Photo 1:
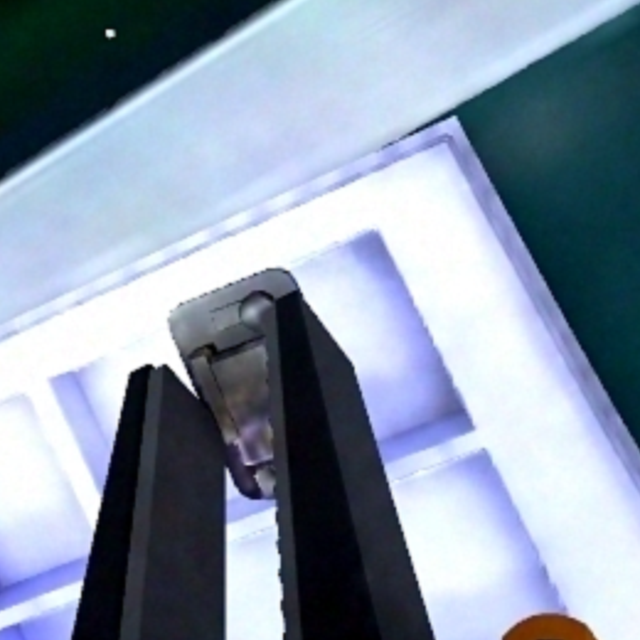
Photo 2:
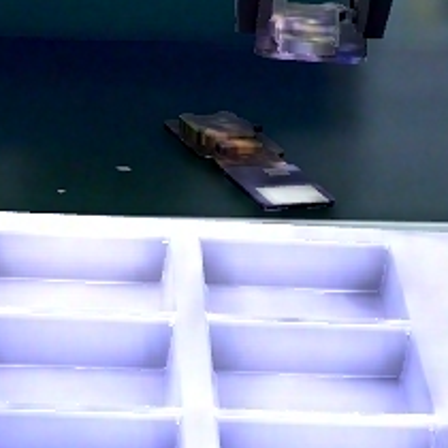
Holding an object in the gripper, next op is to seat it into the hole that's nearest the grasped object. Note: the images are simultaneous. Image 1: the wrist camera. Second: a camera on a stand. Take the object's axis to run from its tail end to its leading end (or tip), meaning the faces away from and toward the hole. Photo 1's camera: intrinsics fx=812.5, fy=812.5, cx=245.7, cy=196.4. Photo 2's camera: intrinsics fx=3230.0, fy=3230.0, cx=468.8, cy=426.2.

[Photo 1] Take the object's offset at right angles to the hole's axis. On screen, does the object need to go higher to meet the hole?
No

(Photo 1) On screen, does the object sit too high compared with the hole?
Yes

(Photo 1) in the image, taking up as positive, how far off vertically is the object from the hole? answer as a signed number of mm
+11 mm

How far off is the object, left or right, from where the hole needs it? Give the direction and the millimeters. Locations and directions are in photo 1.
6 mm left

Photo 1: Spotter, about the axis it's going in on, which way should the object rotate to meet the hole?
Counterclockwise

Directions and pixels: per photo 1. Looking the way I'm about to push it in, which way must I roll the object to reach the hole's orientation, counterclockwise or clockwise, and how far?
Counterclockwise, 4°.

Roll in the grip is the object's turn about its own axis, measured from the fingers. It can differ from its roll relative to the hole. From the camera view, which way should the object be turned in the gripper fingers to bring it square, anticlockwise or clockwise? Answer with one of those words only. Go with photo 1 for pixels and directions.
anticlockwise

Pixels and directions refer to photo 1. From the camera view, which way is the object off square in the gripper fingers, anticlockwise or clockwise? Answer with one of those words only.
clockwise

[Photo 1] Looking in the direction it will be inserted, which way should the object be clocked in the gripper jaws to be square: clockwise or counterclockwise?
Counterclockwise
